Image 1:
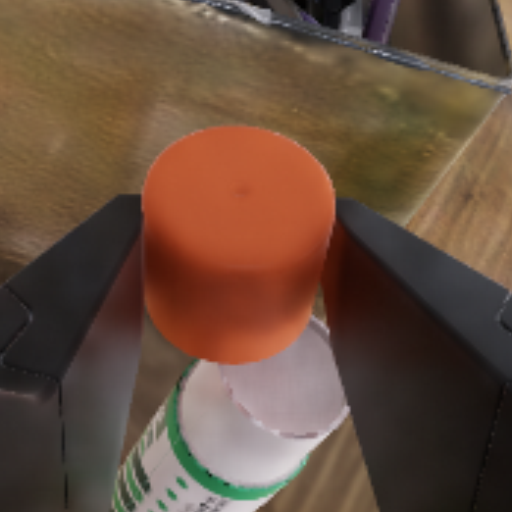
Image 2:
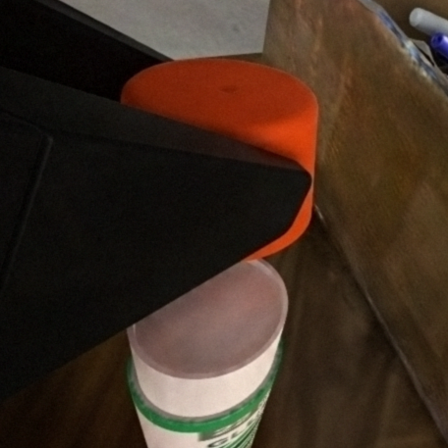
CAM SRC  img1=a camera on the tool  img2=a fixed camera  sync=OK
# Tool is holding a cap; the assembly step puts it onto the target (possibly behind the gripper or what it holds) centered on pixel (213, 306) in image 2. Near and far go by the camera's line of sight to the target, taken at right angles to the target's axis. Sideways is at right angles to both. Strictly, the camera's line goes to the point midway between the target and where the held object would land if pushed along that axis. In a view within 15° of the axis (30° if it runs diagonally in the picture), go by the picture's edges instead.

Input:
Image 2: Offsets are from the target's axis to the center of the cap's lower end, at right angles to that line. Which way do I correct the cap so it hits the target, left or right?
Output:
left

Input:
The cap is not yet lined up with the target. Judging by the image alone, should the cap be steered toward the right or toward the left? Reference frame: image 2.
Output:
Toward the left

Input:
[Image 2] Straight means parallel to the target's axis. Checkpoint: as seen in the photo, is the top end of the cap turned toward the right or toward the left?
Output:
left

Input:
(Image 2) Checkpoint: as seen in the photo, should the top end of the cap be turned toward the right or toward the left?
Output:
right

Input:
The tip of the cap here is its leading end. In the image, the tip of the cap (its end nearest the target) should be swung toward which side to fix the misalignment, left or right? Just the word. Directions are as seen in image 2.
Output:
left

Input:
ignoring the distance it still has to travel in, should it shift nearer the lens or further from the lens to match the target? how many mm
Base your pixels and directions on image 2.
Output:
nearer the lens, 14.1 mm

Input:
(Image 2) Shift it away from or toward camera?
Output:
Toward

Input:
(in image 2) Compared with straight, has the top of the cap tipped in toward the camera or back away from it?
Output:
It has tipped 14.7 degrees back away from the camera.

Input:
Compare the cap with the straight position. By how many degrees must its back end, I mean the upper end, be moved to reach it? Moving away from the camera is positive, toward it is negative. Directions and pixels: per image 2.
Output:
-14.7°
